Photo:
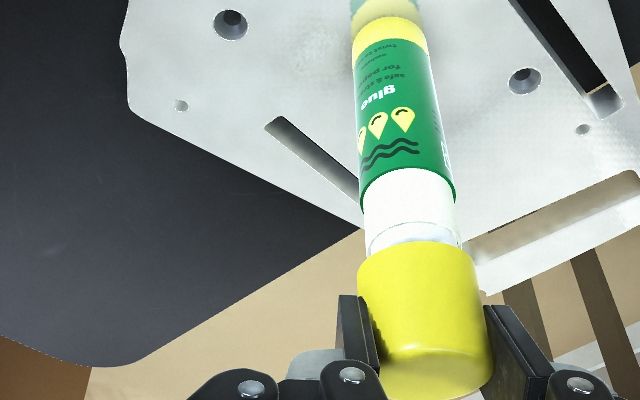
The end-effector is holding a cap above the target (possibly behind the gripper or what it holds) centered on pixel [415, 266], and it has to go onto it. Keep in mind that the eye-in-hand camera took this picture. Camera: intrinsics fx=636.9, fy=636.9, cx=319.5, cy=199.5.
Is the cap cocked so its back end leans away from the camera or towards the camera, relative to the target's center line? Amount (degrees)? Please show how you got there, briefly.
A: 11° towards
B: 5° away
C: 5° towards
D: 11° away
If it were straight, the cap would be seen about 53° from end-on
It's seen about 58° from end-on
Its back end leans 58 - 53 = 5° away from the camera, so its leading end points towards the camera
=> B
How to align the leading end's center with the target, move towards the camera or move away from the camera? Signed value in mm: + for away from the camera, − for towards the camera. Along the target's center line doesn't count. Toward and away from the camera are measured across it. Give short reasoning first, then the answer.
Leading end at (415, 274), target at (415, 266)
Gap along the axis ≈ 6.9 mm
Pushed straight on, it lands at (413, 254)
Its miss has a component of 12.4 px towards the camera
Scale that way ≈ 2.26 px/mm
Offset = 12.4 / 2.26 = 5.5 mm
=> 5.5
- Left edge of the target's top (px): (371, 270)
